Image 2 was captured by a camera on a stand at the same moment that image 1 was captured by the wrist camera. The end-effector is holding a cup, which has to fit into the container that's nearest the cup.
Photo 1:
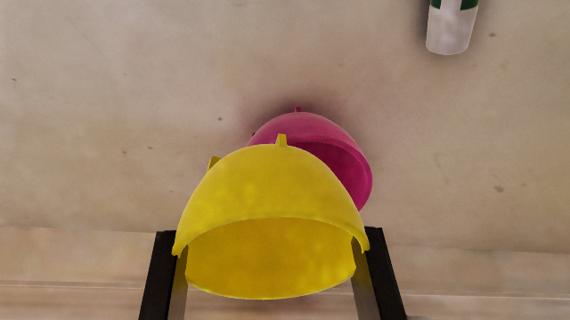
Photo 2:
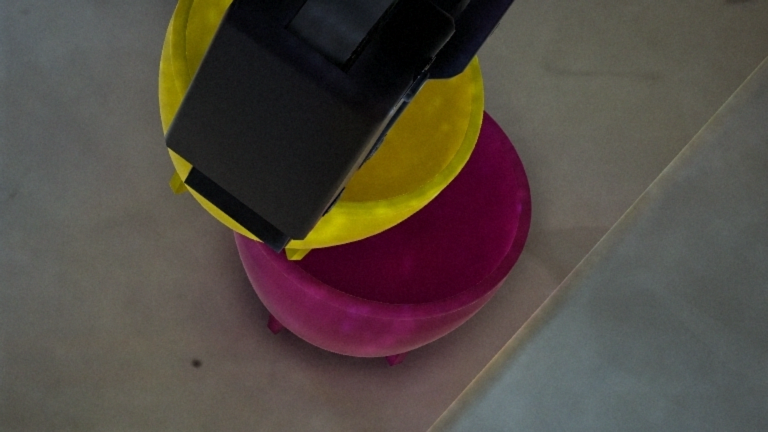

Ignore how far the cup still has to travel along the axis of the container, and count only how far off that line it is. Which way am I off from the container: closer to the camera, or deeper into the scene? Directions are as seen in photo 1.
Closer to the camera.

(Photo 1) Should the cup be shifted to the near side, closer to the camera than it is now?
No

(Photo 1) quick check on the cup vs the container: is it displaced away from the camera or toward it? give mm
toward the camera, 21 mm

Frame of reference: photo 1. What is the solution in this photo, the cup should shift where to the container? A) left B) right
B

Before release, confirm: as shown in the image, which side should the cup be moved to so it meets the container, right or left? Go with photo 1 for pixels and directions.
Right

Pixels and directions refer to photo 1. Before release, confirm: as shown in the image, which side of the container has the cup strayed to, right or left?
Left

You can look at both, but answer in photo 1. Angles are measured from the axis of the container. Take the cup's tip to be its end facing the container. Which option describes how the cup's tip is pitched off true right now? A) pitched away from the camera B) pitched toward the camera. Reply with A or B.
B

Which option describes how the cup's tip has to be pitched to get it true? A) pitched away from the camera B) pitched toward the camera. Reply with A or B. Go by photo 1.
A

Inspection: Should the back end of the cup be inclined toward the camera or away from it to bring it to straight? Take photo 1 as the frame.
The back end should be inclined 10° toward the camera.
